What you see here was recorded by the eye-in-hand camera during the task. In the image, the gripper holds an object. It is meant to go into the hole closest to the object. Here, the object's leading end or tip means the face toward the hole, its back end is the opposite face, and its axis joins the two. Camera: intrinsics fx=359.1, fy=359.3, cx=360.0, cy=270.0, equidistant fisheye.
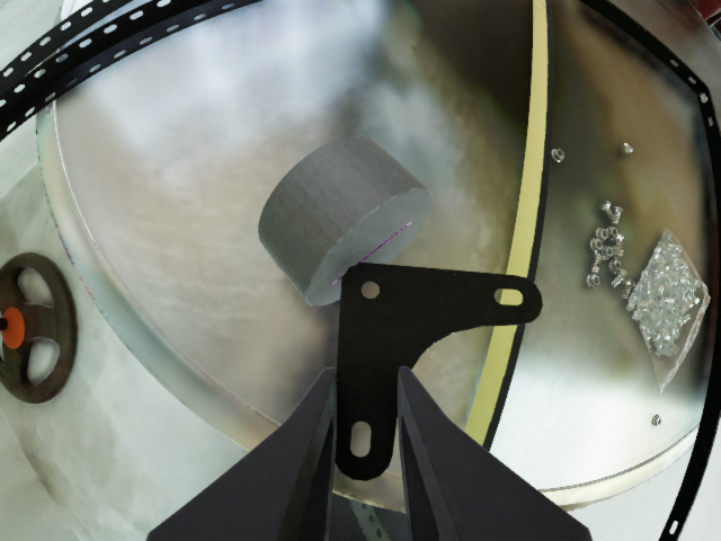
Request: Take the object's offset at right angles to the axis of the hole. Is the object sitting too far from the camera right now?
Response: No
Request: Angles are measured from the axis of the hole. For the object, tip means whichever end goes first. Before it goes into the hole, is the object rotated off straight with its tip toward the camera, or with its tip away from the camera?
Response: It's rotated with its tip away from the camera.
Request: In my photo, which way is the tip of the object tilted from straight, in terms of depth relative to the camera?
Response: Away from the camera
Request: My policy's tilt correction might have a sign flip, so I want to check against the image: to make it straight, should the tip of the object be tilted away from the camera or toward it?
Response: The tip should be tilted toward the camera.
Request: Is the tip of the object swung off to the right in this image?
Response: No.
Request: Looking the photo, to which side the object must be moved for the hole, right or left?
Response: Right
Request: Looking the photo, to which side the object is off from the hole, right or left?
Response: Left
